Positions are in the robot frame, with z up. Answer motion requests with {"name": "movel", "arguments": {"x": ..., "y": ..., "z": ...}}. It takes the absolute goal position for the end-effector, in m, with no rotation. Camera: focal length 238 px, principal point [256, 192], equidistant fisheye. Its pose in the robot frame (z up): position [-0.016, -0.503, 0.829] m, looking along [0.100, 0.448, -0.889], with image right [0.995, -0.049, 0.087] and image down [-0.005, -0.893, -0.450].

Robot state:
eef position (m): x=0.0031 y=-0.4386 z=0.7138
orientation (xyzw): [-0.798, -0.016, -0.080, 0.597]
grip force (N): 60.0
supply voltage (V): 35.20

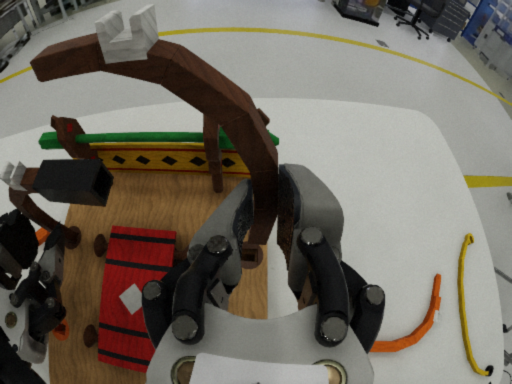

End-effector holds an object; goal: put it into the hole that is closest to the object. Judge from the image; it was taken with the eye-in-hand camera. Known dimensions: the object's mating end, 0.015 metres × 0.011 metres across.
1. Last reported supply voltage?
35.20 V
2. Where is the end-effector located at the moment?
x=0.0031 y=-0.4386 z=0.7138
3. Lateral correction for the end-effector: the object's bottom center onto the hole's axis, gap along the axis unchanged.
{"name": "movel", "arguments": {"x": -0.0019, "y": -0.4449, "z": 0.7138}}
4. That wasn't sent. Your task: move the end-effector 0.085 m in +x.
{"name": "movel", "arguments": {"x": 0.0881, "y": -0.4386, "z": 0.7138}}
